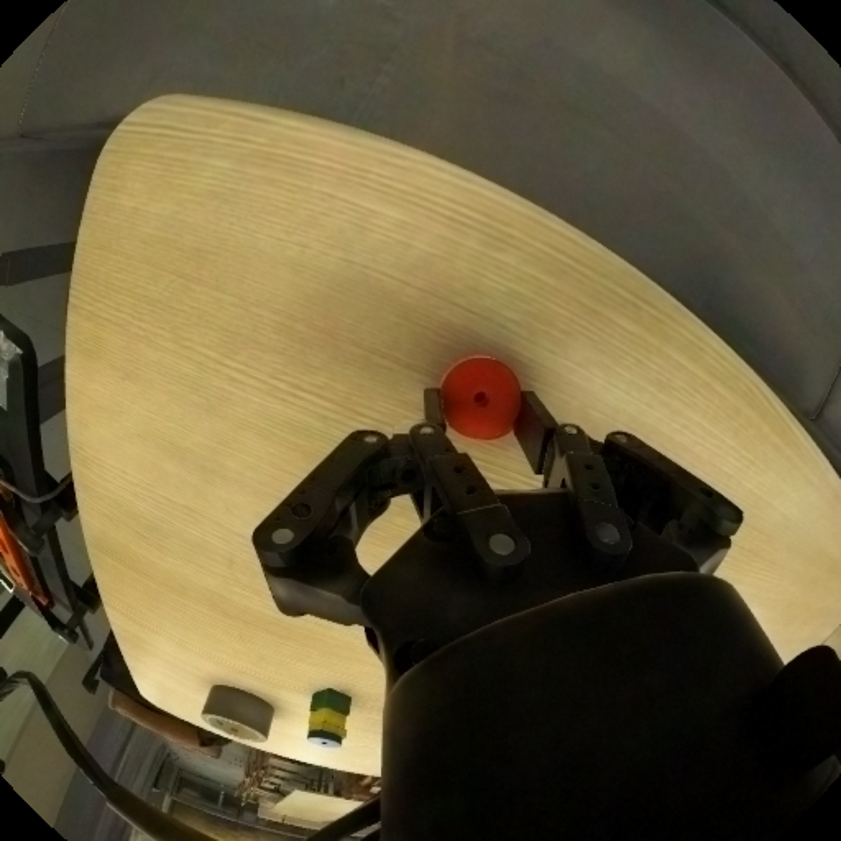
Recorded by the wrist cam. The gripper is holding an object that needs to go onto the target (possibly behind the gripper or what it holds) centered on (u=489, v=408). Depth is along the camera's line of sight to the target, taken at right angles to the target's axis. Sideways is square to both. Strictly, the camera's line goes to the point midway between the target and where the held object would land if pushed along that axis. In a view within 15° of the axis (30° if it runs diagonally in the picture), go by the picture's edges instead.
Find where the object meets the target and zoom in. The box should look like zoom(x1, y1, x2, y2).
zoom(360, 310, 540, 490)
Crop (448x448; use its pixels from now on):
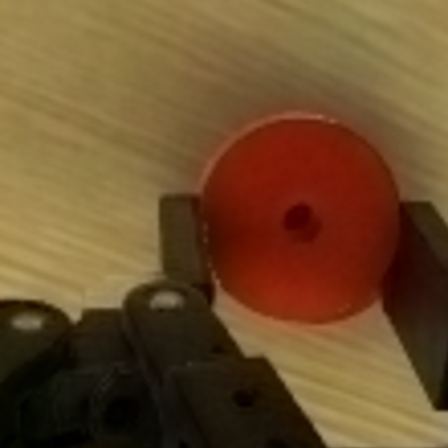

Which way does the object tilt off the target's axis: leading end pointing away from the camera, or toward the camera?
away

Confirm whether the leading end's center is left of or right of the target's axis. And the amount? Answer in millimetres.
2.9 mm left

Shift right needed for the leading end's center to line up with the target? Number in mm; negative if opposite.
2.9

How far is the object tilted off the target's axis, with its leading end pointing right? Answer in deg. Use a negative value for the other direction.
-6

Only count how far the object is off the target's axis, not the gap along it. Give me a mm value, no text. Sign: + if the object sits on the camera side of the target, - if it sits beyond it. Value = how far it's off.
12.8

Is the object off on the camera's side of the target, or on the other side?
the camera's side

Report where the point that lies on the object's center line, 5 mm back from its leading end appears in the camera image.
(298, 217)

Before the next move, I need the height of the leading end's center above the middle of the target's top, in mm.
10.3

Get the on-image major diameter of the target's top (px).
180

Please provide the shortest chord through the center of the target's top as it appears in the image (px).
166

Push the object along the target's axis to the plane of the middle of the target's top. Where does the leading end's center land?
(286, 193)

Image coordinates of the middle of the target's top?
(321, 244)

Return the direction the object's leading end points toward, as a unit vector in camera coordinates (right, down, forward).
[-0.02, -0.25, 0.97]
